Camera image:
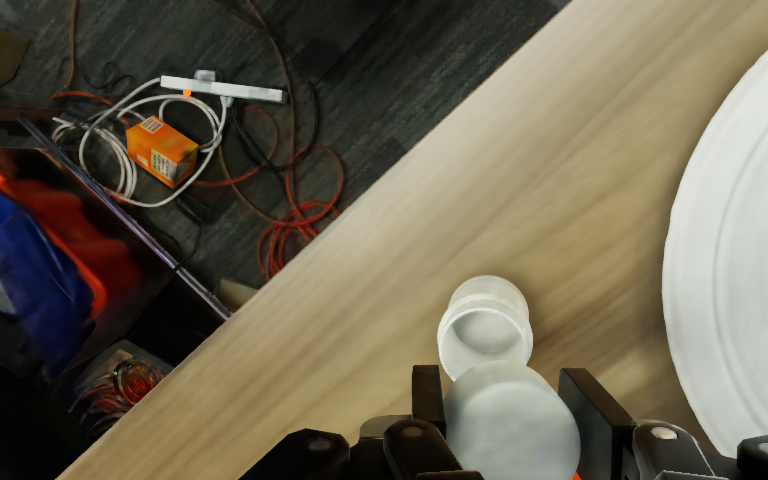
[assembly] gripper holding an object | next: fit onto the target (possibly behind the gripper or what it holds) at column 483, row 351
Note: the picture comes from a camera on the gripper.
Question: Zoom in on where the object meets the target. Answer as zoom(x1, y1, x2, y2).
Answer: zoom(390, 210, 660, 480)
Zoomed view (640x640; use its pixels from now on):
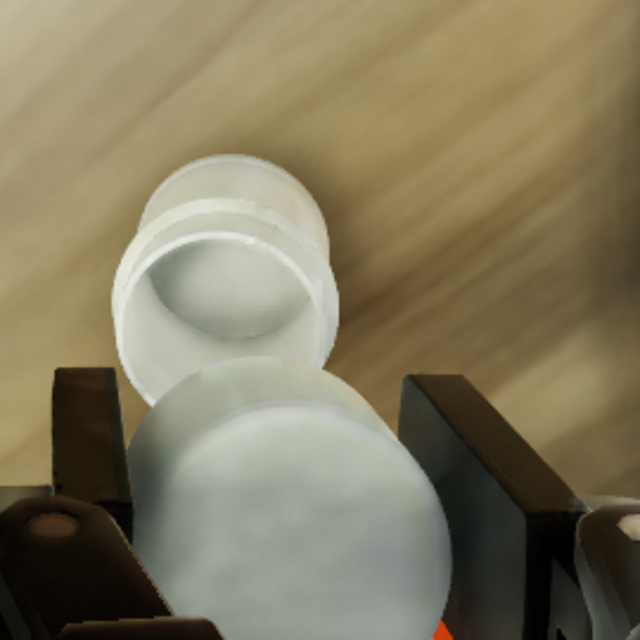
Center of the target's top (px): (220, 334)

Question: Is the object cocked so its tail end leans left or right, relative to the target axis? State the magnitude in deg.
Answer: Right, 11°
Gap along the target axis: 37.4 mm
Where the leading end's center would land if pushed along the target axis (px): (262, 379)
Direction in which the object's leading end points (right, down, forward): [0.01, -0.05, 1.00]

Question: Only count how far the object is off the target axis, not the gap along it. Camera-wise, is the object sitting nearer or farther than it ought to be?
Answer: farther
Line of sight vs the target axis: 19°

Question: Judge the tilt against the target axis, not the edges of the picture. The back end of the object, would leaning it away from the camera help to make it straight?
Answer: Yes

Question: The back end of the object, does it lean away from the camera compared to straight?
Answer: No

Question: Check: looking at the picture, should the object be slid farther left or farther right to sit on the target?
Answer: Farther left
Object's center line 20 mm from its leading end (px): (297, 567)
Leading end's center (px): (260, 496)
